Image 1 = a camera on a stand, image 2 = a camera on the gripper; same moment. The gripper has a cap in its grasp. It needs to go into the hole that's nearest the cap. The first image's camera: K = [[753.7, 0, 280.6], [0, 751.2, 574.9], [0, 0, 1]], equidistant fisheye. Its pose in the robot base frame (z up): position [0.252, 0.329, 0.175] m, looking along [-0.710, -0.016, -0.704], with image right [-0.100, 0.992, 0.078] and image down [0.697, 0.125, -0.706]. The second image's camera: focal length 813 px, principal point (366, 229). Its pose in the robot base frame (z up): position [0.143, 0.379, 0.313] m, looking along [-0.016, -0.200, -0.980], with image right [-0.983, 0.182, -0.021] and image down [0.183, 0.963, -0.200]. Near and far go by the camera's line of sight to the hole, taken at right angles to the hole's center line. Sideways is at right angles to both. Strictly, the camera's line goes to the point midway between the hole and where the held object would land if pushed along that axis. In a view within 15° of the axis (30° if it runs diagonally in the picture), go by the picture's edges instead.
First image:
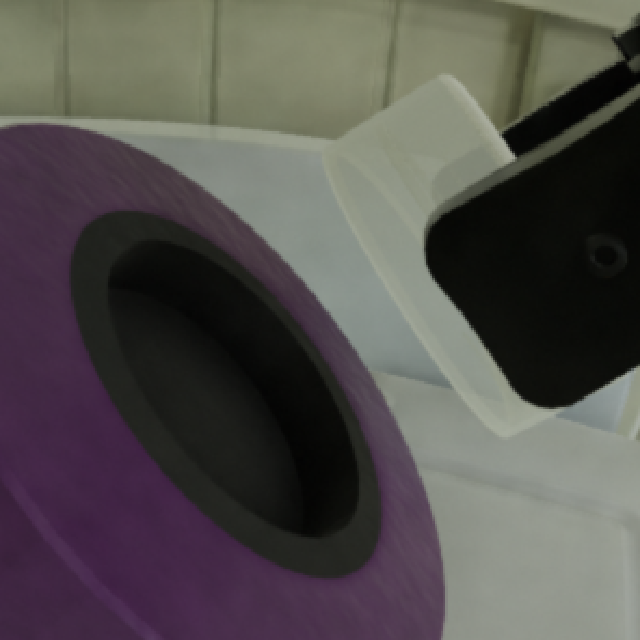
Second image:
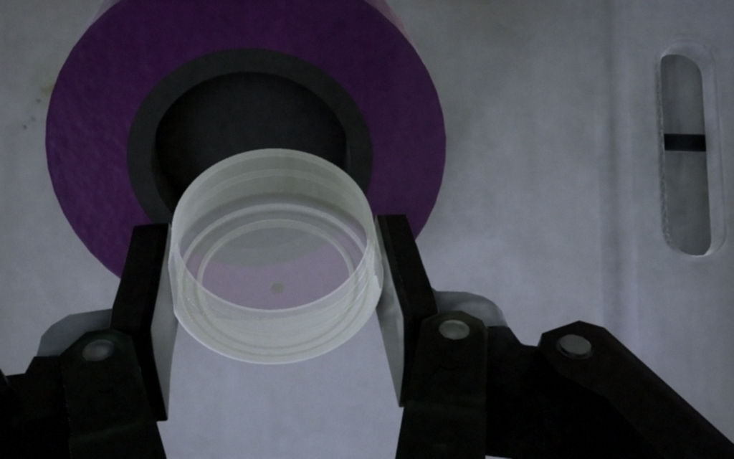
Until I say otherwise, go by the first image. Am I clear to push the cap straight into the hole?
No. Tilt the cap's rear end 3° toward the top of the picture, pivoting on its leading end. Shift the cap 3.6 mm toward the top of the picture and 5.5 mm toward the viewer. Then push it straight in.
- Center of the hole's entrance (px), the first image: (248, 378)
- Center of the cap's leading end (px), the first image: (425, 287)
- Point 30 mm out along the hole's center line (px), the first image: (432, 247)
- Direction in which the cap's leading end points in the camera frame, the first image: [-0.78, 0.39, 0.49]
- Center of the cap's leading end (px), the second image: (274, 236)
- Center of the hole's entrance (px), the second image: (252, 165)
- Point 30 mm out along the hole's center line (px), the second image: (250, 230)
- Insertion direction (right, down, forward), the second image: [-0.11, -0.52, 0.84]
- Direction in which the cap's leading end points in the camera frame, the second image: [-0.12, -0.57, 0.81]
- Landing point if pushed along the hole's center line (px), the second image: (272, 181)
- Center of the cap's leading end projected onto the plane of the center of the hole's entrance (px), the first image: (277, 389)
